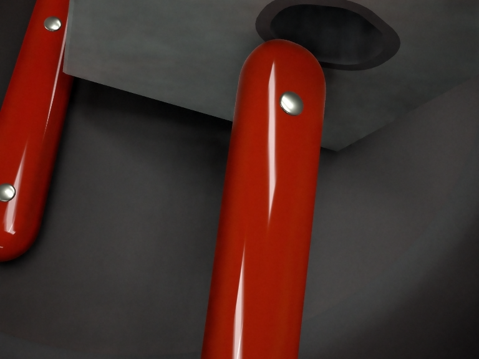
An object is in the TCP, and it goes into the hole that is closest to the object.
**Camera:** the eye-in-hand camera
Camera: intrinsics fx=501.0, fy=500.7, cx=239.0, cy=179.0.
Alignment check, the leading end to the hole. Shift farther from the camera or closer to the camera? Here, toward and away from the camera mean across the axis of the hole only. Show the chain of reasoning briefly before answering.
Leading end at (287,46), hole at (327,36)
Gap along the axis ≈ 0.5 mm
Pushed straight in, it lands at (287,43)
Its miss has a component of 9.9 px farther from the camera
Scale that way ≈ 2.9 px/mm
Offset = 9.9 / 2.9 = 3.4 mm
Answer: Closer
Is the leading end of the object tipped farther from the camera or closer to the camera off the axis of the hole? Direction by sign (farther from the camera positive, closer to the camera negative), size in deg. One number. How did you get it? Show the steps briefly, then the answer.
Leading end at (287,46)
50 mm back along its center line: (258,289)
If it were straight, that would be at (258,292)
The difference has a component of 2.7 px closer to the camera
At about 0.66 px/mm, that's 2.7 / 0.66 = 4.1 mm
Its tail end leans asin(4.1 / 50) = 5° that way, so its leading end points farther from the camera
Answer: 5
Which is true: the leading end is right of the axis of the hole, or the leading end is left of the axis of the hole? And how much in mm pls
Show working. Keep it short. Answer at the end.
Leading end at (287,46), hole at (327,36)
Gap along the axis ≈ 0.5 mm
Pushed straight in, it lands at (287,43)
Its miss has a component of 38.9 px left
Scale that way ≈ 5.0 px/mm
Offset = 38.9 / 5.0 = 7.8 mm
Answer: 7.8 mm left
